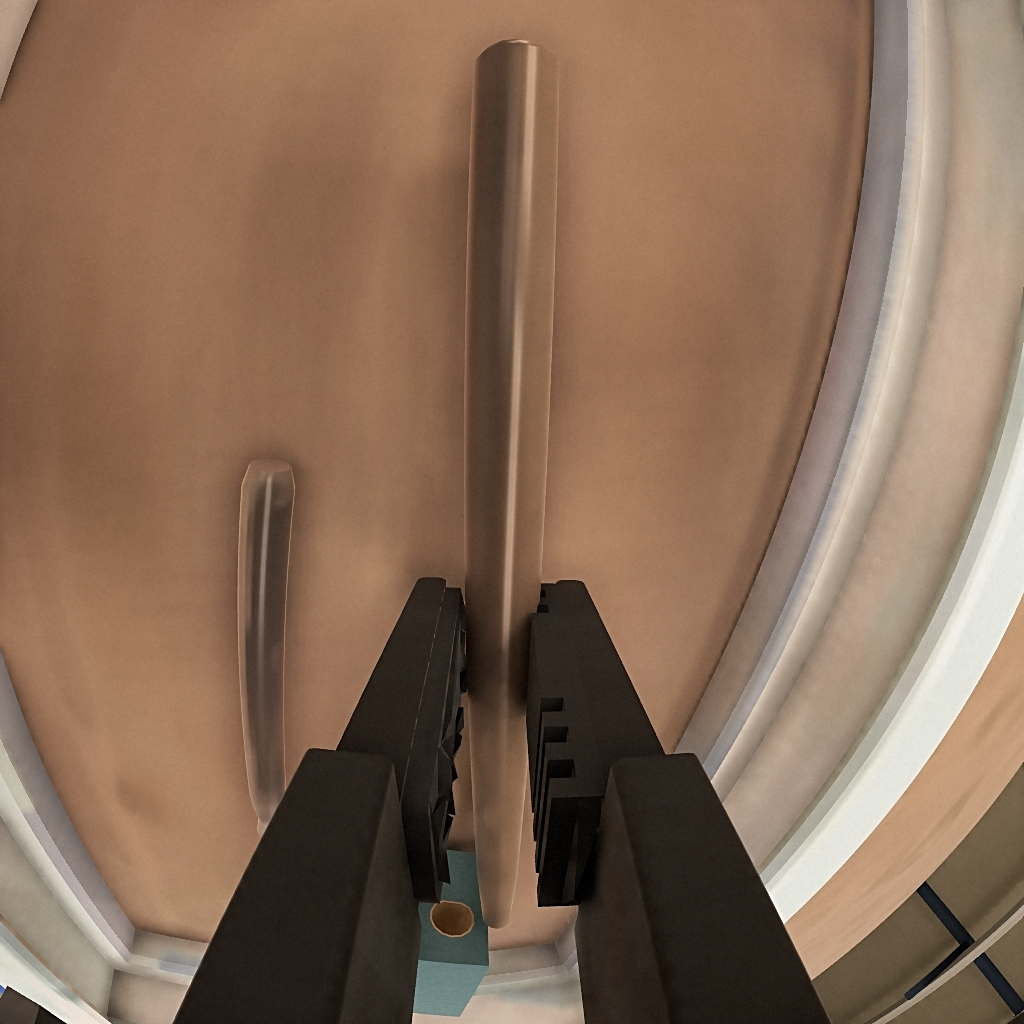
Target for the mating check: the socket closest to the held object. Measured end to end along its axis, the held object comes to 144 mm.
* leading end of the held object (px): [496, 920]
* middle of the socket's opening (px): [451, 917]
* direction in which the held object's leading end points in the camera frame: [-0.03, 0.95, 0.32]
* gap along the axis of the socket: 3.0 mm
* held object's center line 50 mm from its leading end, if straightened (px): [561, 775]
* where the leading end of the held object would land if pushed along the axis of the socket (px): [493, 925]
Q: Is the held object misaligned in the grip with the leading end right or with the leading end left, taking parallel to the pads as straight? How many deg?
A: 0 degrees
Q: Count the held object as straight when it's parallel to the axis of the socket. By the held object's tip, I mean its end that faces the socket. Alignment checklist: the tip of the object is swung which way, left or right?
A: right
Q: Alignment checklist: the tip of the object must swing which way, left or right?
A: left
